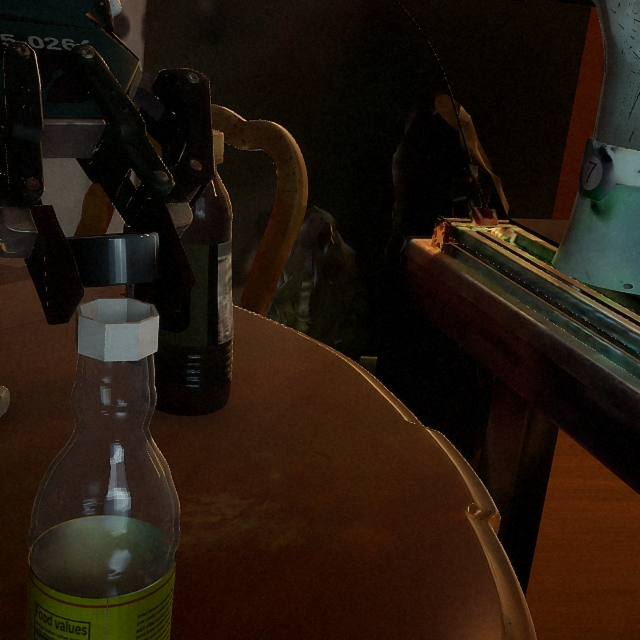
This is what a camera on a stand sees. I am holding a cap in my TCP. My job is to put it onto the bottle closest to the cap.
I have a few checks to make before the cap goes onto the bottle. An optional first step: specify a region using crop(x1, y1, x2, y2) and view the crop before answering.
crop(70, 190, 230, 350)
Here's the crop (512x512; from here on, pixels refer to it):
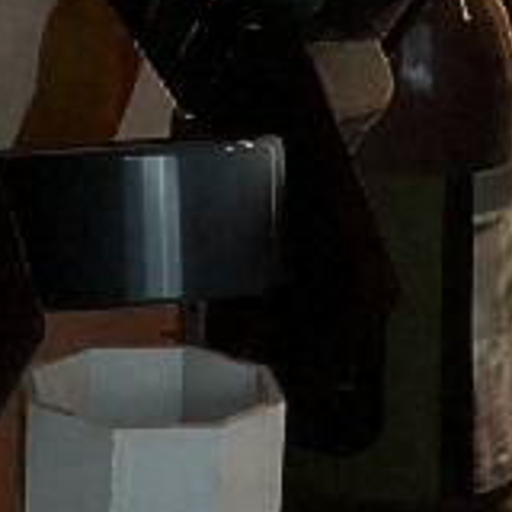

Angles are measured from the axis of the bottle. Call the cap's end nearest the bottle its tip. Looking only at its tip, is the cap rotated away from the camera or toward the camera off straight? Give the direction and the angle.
Toward the camera, 13°

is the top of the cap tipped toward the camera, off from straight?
no

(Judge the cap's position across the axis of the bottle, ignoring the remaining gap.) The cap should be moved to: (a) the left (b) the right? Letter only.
b

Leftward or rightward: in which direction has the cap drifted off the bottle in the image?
Leftward

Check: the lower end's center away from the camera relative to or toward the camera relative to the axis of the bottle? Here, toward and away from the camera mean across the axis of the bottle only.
away

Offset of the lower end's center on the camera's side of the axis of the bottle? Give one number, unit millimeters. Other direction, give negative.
-7.8

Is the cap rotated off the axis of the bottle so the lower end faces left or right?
right

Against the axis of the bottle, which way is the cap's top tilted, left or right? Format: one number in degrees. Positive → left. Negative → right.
7

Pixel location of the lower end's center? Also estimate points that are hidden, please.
(134, 296)

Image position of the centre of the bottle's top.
(153, 384)

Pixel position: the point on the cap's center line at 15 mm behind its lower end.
(123, 163)

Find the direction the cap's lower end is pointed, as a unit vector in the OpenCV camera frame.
[0.06, 0.99, 0.12]

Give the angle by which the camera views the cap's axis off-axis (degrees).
86°

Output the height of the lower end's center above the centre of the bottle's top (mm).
7.6 mm

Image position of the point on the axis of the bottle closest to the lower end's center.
(155, 319)

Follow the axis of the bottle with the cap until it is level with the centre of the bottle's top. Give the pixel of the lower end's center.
(132, 360)

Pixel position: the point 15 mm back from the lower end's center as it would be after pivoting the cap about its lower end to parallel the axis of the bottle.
(139, 167)
